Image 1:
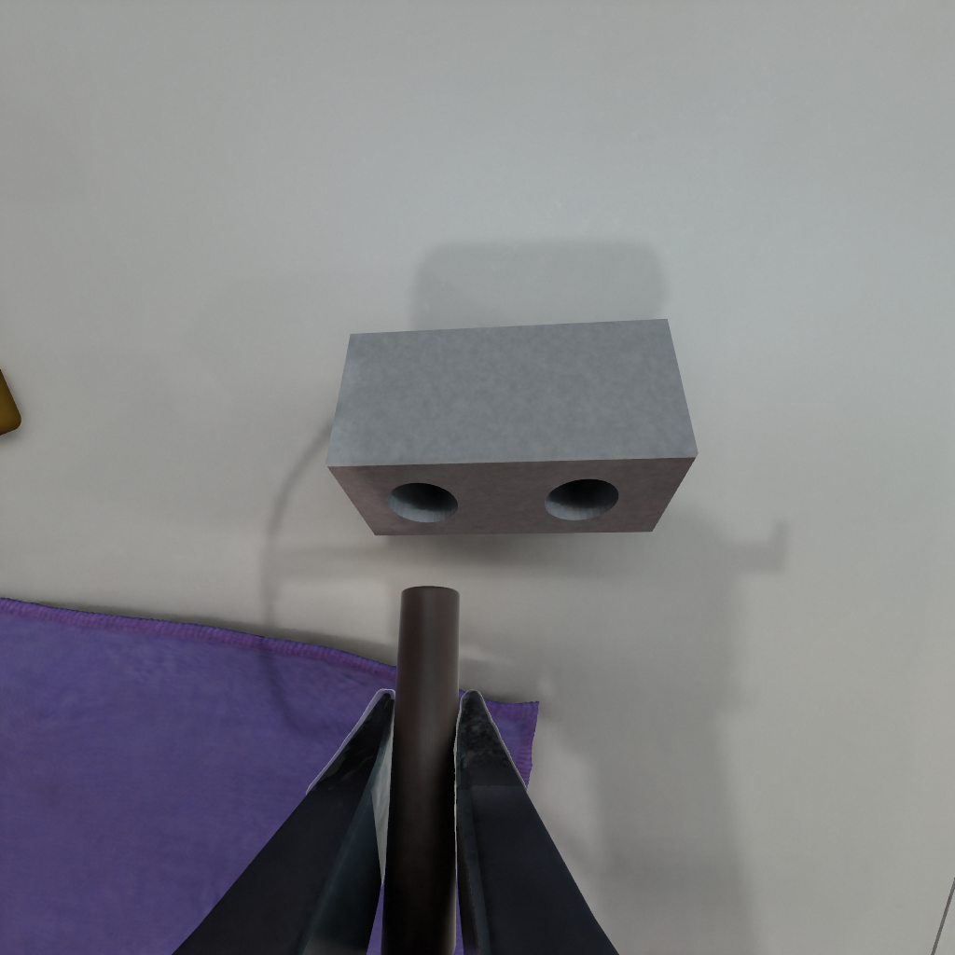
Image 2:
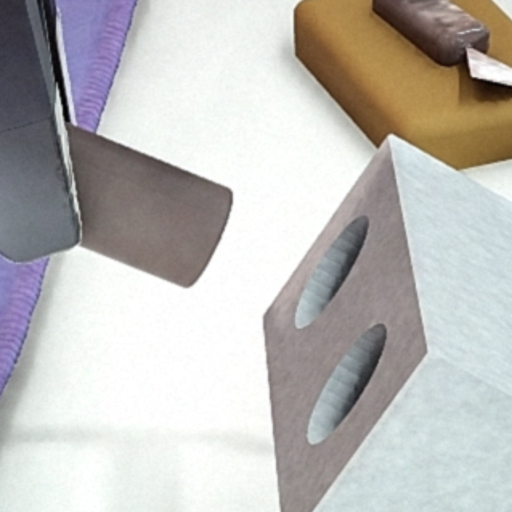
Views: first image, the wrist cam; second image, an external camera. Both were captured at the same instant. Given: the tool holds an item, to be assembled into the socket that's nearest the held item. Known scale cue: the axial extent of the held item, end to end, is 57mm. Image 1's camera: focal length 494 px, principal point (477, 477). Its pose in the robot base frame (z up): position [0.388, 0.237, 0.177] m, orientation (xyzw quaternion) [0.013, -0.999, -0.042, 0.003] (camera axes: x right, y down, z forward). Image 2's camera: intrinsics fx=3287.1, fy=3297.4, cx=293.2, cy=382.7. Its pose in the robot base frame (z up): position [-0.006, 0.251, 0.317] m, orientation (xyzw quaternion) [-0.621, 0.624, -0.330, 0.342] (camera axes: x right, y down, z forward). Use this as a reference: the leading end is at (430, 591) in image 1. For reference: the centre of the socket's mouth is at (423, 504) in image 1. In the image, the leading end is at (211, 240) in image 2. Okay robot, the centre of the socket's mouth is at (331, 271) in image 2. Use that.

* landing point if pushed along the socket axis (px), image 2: (318, 298)
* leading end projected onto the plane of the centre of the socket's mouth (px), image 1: (436, 511)
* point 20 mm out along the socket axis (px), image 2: (213, 207)
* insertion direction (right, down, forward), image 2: [0.84, 0.45, 0.29]
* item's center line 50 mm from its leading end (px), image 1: (421, 893)
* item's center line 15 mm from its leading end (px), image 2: (114, 201)
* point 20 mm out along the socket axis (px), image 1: (415, 595)
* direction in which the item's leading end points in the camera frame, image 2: [0.90, 0.35, 0.25]
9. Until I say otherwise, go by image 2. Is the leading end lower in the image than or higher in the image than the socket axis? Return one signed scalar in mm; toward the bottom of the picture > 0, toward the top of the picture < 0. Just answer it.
4
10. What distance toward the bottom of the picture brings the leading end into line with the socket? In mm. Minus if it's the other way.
-4
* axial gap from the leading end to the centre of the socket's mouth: 18 mm
